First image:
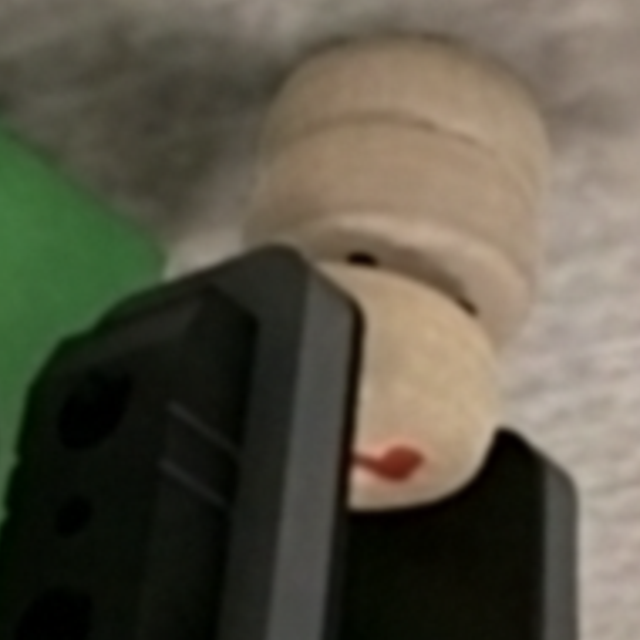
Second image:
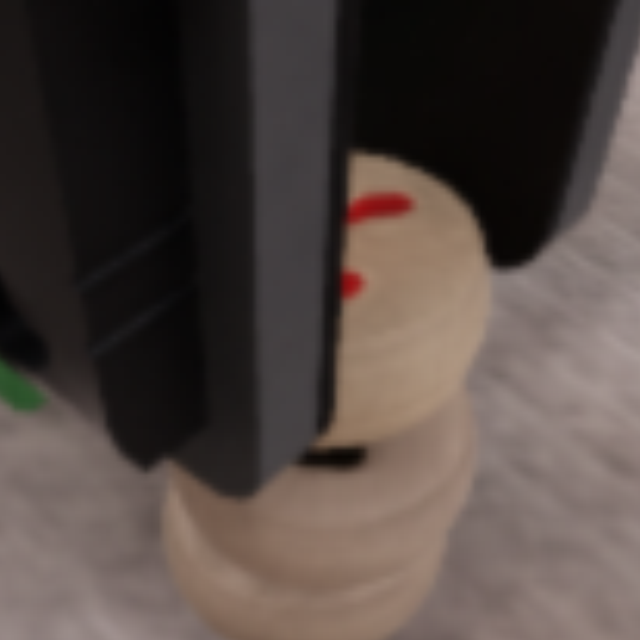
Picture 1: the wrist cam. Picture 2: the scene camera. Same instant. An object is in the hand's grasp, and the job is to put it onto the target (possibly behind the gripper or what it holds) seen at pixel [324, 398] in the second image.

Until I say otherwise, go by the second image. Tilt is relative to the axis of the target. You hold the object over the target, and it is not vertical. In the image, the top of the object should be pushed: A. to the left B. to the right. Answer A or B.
B
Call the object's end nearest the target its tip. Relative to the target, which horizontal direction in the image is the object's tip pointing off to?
Right
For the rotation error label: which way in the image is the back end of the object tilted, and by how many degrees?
Left, 3°
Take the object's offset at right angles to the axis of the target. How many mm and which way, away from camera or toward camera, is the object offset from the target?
3 mm away from the camera.
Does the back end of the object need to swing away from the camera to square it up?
No
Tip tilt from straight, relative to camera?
2° toward the camera.
